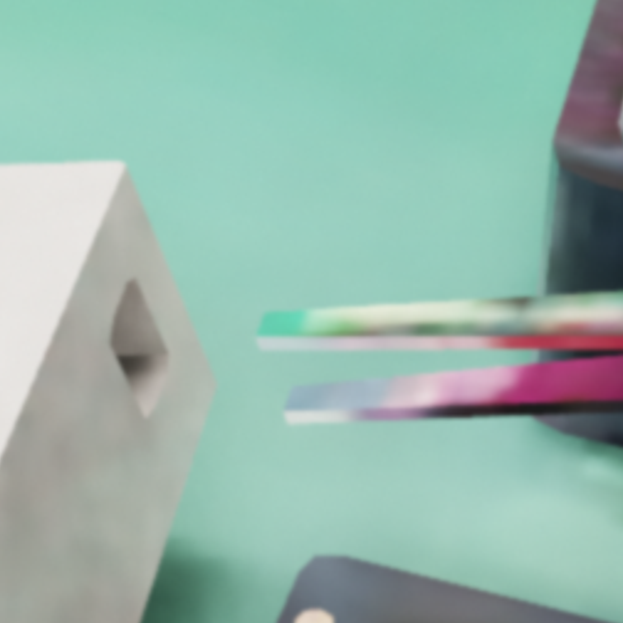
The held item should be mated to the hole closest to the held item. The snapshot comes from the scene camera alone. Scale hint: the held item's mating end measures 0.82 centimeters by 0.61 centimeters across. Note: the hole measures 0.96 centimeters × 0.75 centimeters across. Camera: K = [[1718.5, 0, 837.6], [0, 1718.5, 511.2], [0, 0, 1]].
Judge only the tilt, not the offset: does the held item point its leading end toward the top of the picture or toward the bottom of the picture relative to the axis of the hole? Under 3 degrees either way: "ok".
ok

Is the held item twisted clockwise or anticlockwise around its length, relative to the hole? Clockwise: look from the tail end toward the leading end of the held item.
clockwise

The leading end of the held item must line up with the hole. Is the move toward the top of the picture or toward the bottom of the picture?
up

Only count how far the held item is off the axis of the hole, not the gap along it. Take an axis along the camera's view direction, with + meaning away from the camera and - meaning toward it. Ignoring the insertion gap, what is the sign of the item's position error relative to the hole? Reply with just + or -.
-

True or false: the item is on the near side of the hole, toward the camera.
True
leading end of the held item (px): (275, 368)
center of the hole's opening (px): (140, 348)
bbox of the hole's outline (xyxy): [106, 269, 171, 426]
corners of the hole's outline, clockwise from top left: (132, 269), (171, 360), (148, 426), (106, 335)
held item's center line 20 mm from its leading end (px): (538, 354)
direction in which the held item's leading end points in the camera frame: [-1.00, 0.05, 0.03]
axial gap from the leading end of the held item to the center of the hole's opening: 12.1 mm
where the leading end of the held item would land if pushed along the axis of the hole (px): (115, 374)
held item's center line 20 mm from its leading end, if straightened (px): (539, 359)
